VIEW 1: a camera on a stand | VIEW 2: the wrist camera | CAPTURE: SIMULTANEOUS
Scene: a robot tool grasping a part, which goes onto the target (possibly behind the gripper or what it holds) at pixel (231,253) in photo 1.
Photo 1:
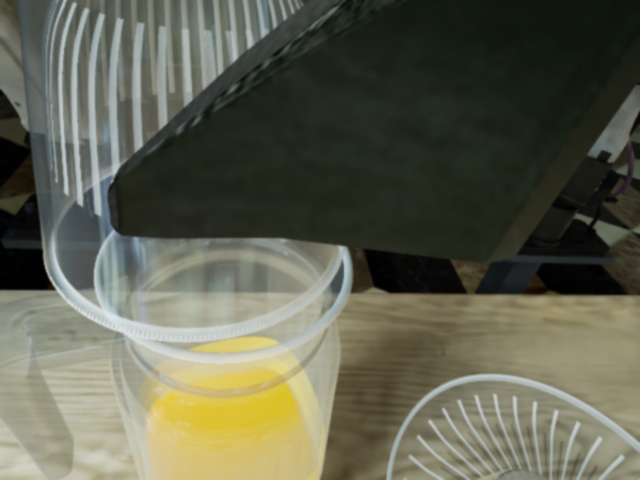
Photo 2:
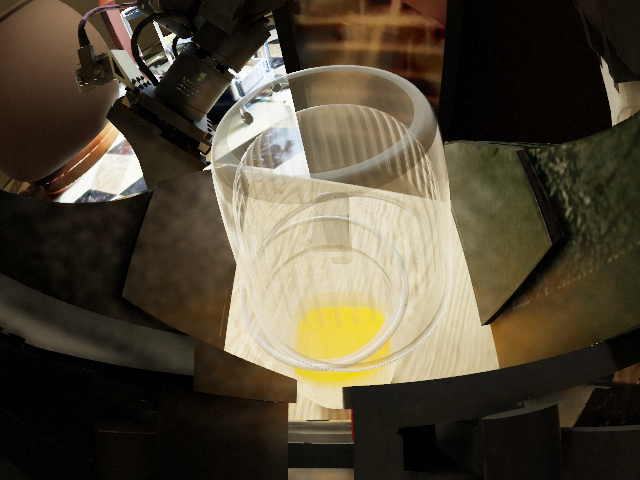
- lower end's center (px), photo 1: [207, 224]
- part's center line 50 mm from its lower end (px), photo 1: [197, 63]
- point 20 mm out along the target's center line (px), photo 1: [232, 199]
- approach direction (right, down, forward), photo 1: [-0.14, 0.76, 0.63]
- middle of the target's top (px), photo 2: [321, 283]
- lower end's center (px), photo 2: [348, 270]
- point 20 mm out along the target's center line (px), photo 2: [314, 260]
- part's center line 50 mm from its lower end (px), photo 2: [333, 189]
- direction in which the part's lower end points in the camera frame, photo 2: [0.17, 0.57, 0.81]
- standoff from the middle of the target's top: 2.5 mm
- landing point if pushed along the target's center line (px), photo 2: [349, 272]
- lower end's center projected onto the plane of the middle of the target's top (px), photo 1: [207, 231]

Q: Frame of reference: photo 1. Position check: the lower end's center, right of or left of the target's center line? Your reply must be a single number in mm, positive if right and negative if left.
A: -7.4

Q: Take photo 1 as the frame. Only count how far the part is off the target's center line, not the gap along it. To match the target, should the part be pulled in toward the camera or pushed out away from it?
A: Pulled in

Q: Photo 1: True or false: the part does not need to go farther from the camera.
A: True

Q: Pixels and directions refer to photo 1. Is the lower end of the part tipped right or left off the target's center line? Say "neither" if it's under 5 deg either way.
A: neither

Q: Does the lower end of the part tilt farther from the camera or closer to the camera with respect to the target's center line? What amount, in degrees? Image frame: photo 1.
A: farther, 2 deg

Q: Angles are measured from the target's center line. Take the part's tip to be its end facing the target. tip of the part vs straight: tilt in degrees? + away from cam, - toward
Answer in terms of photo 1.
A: +2°
